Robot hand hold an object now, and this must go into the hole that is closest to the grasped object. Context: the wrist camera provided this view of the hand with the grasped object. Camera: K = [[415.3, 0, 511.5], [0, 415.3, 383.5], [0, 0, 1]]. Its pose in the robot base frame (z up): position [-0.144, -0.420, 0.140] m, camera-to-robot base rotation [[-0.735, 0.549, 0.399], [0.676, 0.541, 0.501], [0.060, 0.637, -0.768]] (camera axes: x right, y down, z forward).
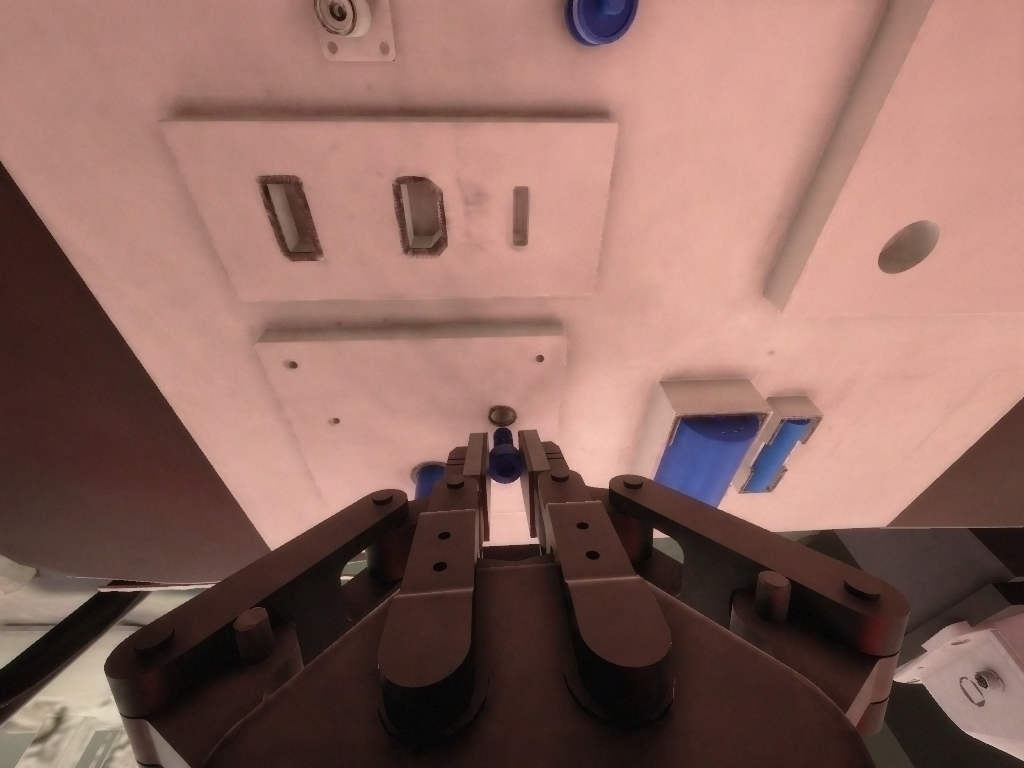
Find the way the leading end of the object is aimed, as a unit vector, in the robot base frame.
[0.25, 0.27, -0.93]

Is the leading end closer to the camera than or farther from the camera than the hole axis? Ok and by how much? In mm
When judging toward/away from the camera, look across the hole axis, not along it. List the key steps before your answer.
Leading end at (502, 435), hole at (501, 416)
Gap along the axis ≈ 2.8 mm
Pushed straight in, it lands at (502, 431)
Its miss has a component of 14.8 px farther from the camera
Scale that way ≈ 1.67 px/mm
Offset = 14.8 / 1.67 = 8.9 mm
=> farther, 8.9 mm

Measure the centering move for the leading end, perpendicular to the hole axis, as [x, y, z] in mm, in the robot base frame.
[-5.9, -6.6, 0.0]

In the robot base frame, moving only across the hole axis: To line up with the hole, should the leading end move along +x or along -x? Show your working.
Move right ≈ 0.1 mm, along [-0.75, 0.66, 0.00]
Move farther from the camera ≈ -8.8 mm, along [0.66, 0.75, 0.00]
x: 0.1 × -0.75 + -8.8 × 0.66 = -5.9 mm
=> -x

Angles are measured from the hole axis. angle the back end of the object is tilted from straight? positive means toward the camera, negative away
+21°

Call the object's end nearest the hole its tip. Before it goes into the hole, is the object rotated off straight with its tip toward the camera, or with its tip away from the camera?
It's rotated with its tip away from the camera.

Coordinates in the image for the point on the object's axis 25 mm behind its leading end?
(505, 464)

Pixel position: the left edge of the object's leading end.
(493, 436)

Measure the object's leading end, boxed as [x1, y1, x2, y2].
[493, 426, 512, 444]

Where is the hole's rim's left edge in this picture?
(491, 416)

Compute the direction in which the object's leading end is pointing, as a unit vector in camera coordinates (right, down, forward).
[-0.05, -0.31, 0.95]

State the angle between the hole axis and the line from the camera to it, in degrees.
44°

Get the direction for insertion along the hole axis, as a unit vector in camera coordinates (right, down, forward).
[-0.06, -0.64, 0.77]

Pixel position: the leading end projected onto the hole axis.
(502, 420)

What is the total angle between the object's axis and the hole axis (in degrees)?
22°
